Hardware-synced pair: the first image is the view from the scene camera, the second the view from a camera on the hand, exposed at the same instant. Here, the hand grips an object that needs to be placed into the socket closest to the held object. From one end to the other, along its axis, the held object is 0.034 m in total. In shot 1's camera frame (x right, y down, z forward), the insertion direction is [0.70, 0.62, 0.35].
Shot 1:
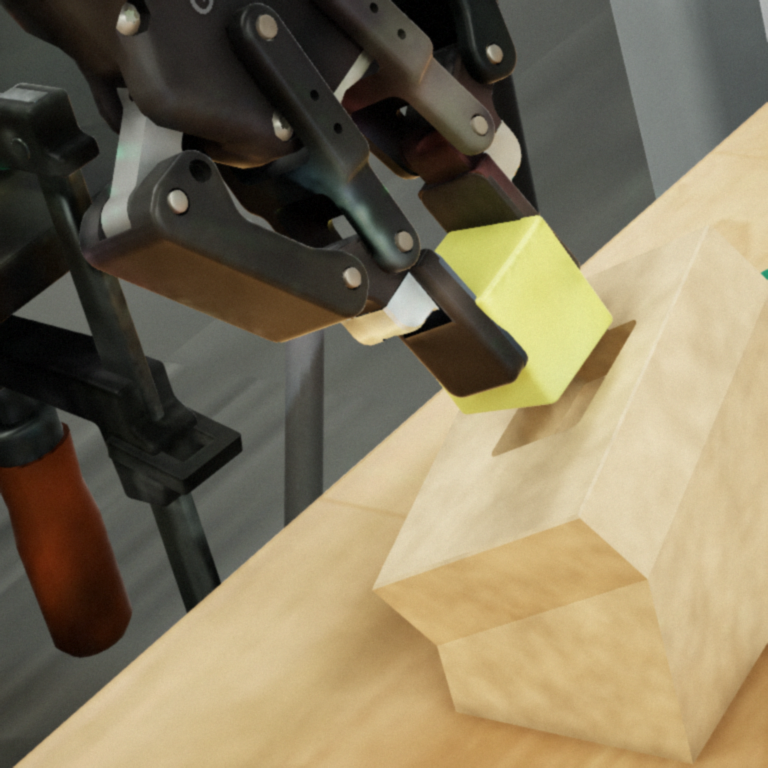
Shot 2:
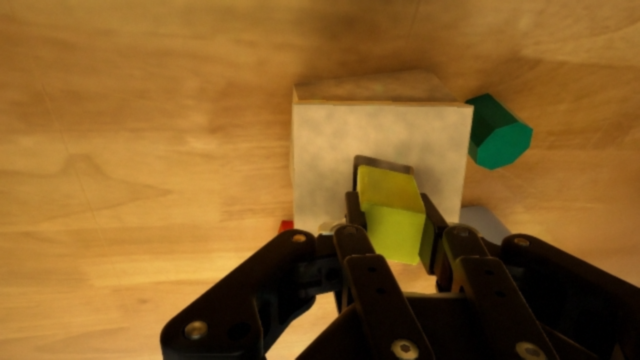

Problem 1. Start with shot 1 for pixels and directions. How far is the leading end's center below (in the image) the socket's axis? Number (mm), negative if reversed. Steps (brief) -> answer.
Leading end at [538, 367], socket at [563, 388]
Gap along the axis ≈ 8.3 mm
Pushed straight in, it lands at [562, 389]
Its miss has a component of 0.9 px toward the bottom of the picture
Scale that way ≈ 4.27 px/mm
Offset = 0.9 / 4.27 = 0.2 mm
Answer: 0.2
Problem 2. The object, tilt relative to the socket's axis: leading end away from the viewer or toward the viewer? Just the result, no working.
Away
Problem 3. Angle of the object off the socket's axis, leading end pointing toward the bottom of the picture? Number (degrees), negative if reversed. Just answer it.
10
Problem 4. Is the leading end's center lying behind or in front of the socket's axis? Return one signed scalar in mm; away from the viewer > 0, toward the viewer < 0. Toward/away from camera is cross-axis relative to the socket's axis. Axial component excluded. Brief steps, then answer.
Shot 1: leading end at [538, 367], socket at [563, 388]
Shot 2: leading end at [383, 193], socket at [382, 189]
Let g be the gap along the axis, d the offset away from shot 1's camera, and s the offset downward in shot 1
s ≈ 0.2 mm
In shot 1 it looks 7.6 mm out along the axis: 0.92 g + 0.39 d = 7.6
In shot 2 it looks 0.0 mm across the axis (right is positive): 0.85 d - 0.53 s = 0.0
Solving: g = 8.2 mm, d = 0.1 mm
Answer: 0.1
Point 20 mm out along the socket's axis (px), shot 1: [505, 335]
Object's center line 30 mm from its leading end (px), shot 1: [472, 276]
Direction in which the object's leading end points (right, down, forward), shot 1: [0.53, 0.69, 0.50]
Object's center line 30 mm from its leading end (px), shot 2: [390, 229]
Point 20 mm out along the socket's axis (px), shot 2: [386, 201]
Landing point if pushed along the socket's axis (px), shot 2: [382, 188]
